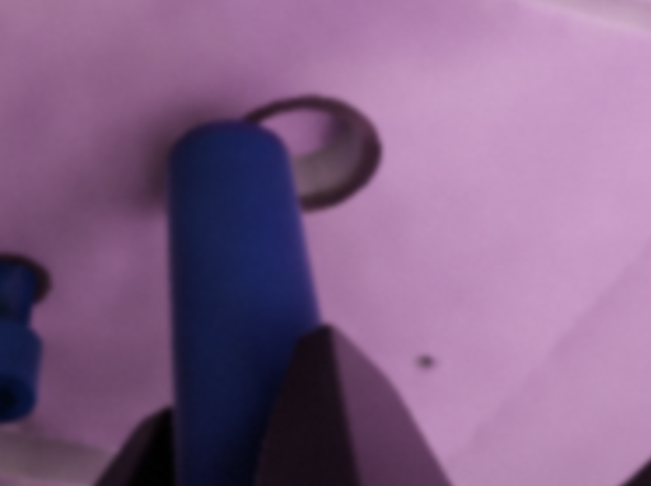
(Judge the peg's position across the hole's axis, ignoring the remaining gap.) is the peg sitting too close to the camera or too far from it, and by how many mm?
too close to the camera, 6.3 mm
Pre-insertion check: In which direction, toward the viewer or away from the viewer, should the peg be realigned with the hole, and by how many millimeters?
Away from the viewer, 6.3 mm
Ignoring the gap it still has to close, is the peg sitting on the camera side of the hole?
Yes
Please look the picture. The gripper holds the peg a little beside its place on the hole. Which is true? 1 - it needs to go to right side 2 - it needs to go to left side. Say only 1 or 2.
1
